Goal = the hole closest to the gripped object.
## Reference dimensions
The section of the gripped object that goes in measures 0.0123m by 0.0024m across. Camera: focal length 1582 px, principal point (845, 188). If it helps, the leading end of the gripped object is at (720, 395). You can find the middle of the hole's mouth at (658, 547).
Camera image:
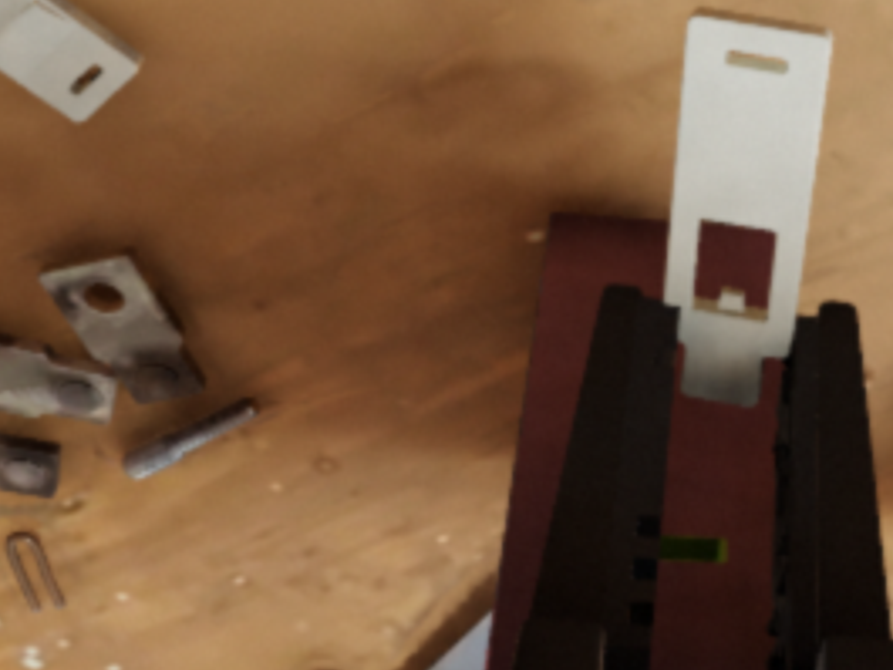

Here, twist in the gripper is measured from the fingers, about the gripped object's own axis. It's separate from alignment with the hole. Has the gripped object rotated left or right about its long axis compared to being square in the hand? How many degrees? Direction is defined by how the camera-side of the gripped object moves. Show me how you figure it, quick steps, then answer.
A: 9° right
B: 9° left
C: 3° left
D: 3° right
Across its leading end, its midline runs from (681, 388) to (759, 401)
Square in the fingers, that would run from (680, 392) to (760, 398)
So it's rolled about 9° left
=> B

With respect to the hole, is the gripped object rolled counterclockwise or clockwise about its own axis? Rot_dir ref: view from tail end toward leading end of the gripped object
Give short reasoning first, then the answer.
Across its leading end, its midline runs from (681, 388) to (759, 401)
Matched to the hole, that would run from (680, 392) to (760, 397)
So it's rolled about 11° clockwise
=> Clockwise

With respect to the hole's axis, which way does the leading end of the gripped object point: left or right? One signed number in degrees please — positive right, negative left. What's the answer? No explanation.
1

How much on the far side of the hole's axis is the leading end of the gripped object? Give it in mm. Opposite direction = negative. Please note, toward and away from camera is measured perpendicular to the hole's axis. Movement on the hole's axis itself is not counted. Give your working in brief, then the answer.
Leading end at (720, 395), hole at (658, 547)
Gap along the axis ≈ 22.6 mm
Pushed straight in, it lands at (699, 549)
Its miss has a component of 2.6 px farther from the camera
Scale that way ≈ 7.48 px/mm
Offset = 2.6 / 7.48 = 0.3 mm
=> 0.3

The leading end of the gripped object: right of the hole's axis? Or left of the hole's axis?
Right

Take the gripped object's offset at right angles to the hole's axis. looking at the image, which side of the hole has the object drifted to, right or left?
right

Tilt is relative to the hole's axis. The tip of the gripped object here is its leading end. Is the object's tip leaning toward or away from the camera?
It's leaning toward the camera.

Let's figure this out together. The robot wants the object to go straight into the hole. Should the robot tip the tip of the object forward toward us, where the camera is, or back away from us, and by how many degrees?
Back away from us, 8 degrees.

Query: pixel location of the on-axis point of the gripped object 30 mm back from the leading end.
(750, 117)

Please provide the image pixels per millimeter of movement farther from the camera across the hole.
7.5

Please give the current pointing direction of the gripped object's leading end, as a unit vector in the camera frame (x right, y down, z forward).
[-0.13, 0.87, 0.47]

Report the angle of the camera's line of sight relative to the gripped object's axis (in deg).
54°
